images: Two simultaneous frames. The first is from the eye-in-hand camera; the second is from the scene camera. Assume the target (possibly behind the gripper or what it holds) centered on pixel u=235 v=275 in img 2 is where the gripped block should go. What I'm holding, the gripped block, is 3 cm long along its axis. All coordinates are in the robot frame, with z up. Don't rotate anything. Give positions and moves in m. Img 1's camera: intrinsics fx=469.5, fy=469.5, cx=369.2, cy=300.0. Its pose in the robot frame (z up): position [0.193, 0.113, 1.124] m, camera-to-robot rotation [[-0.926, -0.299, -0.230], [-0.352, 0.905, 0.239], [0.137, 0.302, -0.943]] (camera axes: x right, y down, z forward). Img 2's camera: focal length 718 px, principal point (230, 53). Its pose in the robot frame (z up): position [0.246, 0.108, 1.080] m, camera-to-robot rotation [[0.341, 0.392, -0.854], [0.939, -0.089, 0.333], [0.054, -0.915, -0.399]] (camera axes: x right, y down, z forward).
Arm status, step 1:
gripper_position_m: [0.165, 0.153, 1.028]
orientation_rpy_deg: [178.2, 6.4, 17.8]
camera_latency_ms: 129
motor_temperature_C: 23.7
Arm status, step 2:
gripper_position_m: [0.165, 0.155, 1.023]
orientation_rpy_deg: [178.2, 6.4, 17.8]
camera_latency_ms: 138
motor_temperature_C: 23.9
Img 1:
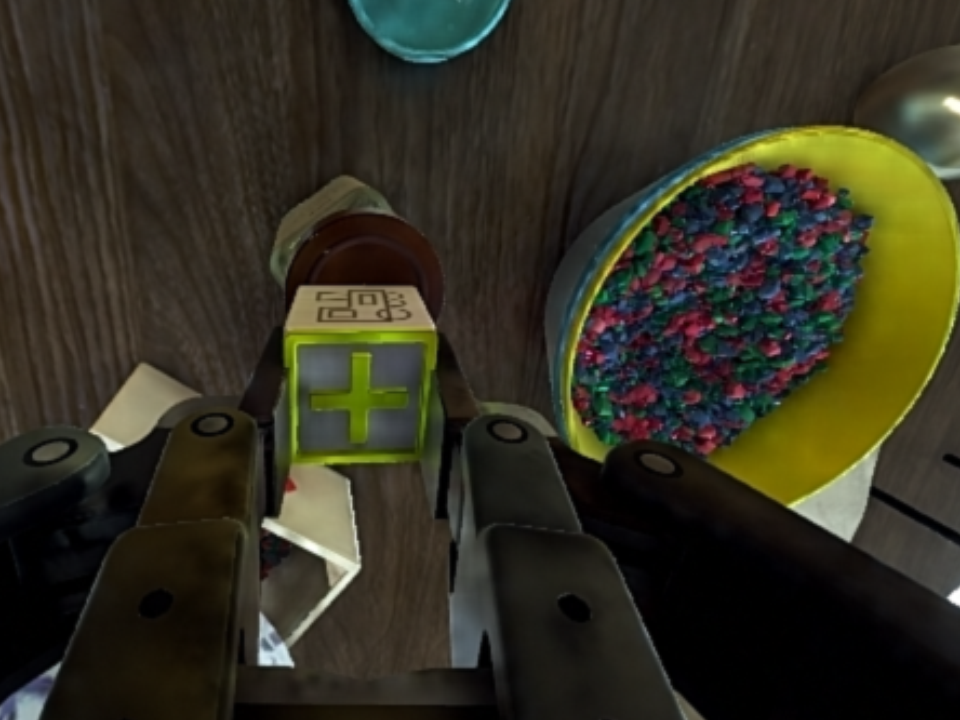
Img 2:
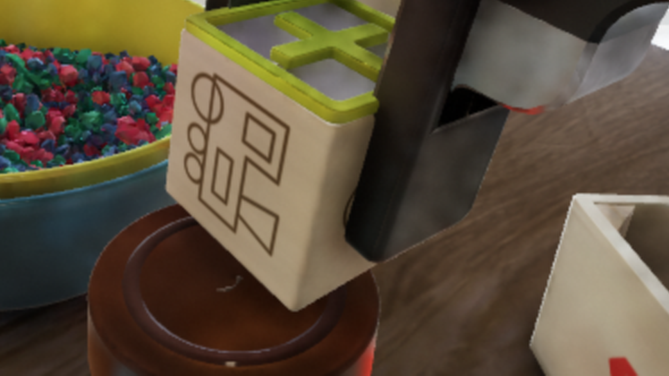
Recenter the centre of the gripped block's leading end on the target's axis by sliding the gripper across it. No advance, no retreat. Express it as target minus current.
[-0.001, -0.009, 0.000]

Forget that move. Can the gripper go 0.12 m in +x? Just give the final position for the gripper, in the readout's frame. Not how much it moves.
[0.285, 0.155, 1.023]

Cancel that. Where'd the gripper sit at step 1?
[0.165, 0.153, 1.028]
